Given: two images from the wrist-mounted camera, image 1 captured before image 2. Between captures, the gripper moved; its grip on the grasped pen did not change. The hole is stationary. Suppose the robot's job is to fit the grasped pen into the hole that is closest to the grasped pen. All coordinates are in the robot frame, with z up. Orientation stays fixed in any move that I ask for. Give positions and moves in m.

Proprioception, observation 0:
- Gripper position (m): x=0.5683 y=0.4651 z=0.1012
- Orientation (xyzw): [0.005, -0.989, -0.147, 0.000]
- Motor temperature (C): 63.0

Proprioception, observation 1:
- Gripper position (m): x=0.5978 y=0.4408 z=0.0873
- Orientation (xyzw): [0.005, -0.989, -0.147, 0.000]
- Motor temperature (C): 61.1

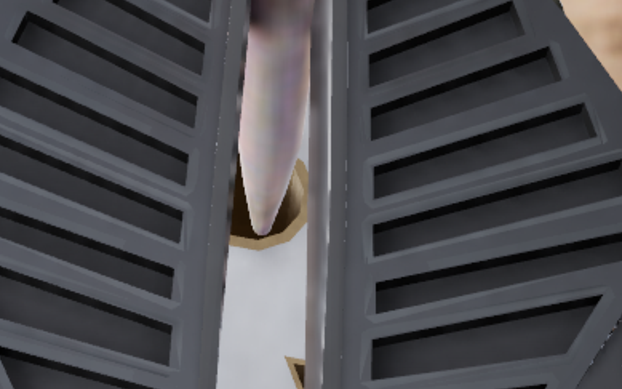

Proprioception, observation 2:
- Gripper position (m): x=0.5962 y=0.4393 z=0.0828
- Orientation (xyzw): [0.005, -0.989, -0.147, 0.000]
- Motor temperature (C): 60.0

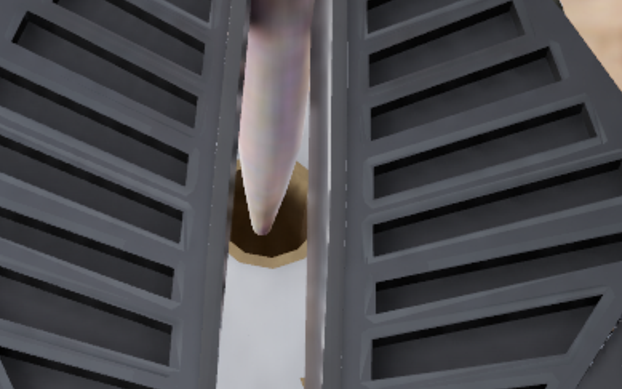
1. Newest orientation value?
[0.005, -0.989, -0.147, 0.000]

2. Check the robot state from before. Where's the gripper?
x=0.5962 y=0.4393 z=0.0828

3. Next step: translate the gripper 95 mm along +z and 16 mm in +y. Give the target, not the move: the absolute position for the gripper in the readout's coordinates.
x=0.5962 y=0.4553 z=0.1778

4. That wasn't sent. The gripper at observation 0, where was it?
x=0.5683 y=0.4651 z=0.1012
